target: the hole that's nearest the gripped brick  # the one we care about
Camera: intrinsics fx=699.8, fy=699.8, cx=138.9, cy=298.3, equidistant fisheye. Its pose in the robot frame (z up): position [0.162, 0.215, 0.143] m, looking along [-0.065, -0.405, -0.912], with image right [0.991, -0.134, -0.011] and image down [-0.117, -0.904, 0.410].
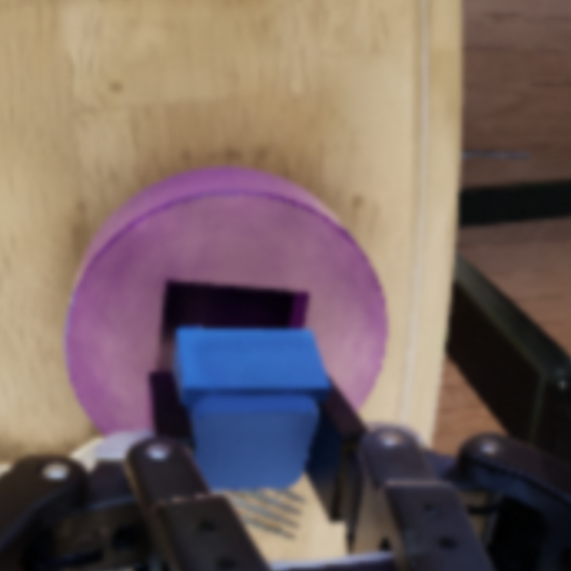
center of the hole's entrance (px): [229, 351]
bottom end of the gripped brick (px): [236, 378]
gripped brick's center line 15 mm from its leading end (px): [245, 424]
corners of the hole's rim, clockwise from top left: [165, 280], [310, 291], [286, 414], [152, 407]
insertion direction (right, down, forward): [0.01, -0.41, 0.91]
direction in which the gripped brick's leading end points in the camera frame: [-0.04, -0.61, 0.79]
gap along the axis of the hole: 9.9 mm
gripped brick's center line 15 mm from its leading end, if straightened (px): [243, 412]
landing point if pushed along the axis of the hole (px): [232, 358]
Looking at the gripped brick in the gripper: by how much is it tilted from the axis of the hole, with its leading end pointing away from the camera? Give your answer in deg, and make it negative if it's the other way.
-14
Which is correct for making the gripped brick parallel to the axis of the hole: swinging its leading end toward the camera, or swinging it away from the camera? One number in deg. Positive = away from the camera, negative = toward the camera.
14
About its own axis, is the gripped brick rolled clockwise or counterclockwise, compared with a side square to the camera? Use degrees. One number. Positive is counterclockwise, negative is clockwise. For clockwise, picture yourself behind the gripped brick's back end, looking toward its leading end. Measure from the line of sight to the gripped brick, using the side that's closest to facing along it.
-16
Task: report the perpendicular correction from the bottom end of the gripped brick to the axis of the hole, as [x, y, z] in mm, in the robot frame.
[-0.5, 2.2, 0.0]
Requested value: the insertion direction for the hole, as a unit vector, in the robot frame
[0.00, 0.00, -1.00]
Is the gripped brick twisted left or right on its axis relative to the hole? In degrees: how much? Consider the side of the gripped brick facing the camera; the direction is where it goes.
left, 2°
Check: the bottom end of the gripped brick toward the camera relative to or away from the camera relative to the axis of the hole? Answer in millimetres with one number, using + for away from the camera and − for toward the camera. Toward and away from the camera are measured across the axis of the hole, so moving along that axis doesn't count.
2.3
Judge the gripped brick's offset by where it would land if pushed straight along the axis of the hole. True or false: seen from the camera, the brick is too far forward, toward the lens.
False
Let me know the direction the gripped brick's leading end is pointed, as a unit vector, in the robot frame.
[-0.02, 0.24, -0.97]
